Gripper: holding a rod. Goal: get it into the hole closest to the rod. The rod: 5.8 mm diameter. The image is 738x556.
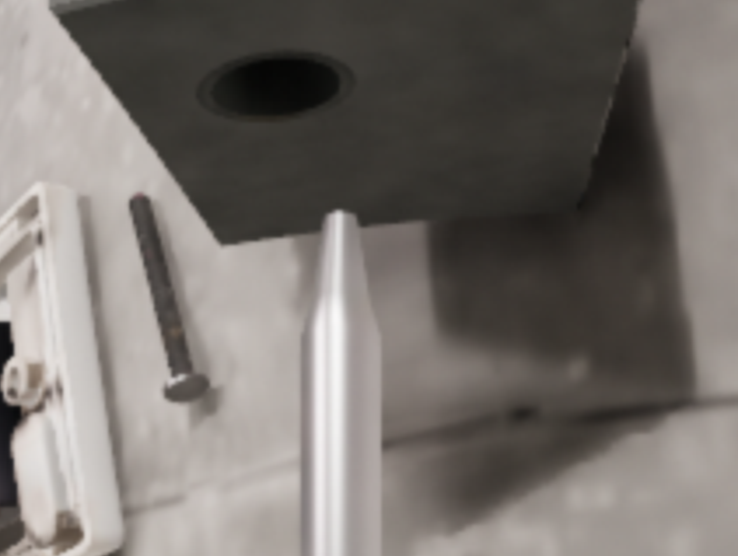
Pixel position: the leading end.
(340,218)
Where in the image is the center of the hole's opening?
(276,88)
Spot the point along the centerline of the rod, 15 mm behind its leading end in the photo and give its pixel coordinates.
(340,401)
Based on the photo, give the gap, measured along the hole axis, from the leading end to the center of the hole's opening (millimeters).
12.2
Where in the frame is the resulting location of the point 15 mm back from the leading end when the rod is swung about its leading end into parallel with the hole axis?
(360,402)
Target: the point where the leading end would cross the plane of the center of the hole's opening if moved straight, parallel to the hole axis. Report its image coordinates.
(325,84)
